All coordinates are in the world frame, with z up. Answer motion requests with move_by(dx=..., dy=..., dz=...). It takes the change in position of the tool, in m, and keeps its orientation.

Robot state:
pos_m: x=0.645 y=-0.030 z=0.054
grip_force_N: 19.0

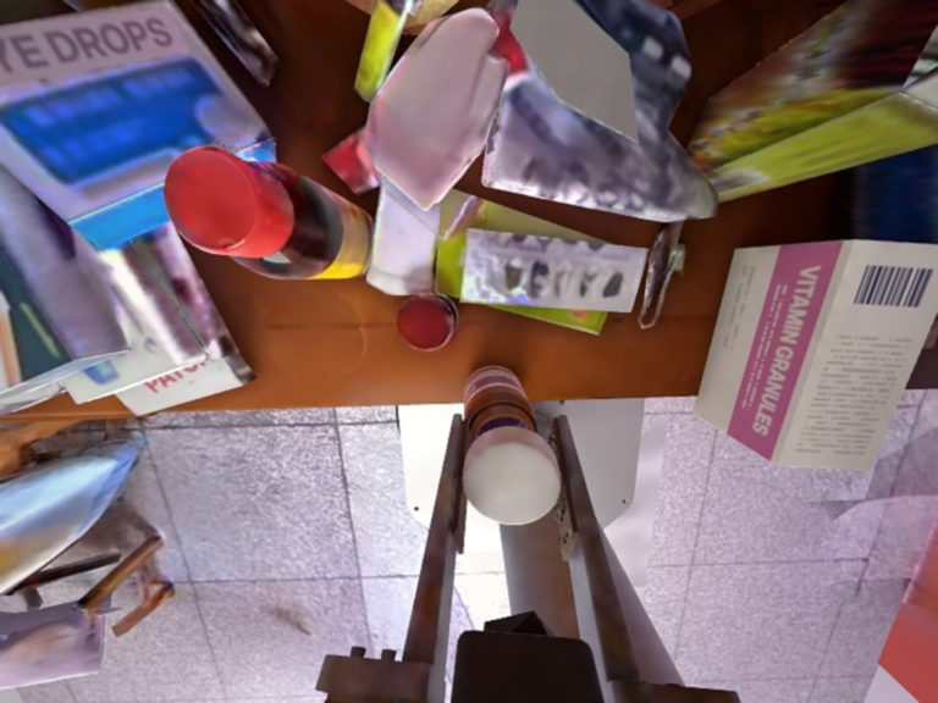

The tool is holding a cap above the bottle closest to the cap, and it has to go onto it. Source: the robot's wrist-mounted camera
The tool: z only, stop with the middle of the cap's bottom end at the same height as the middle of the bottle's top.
move_by(dx=0.000, dy=0.000, dz=-0.018)
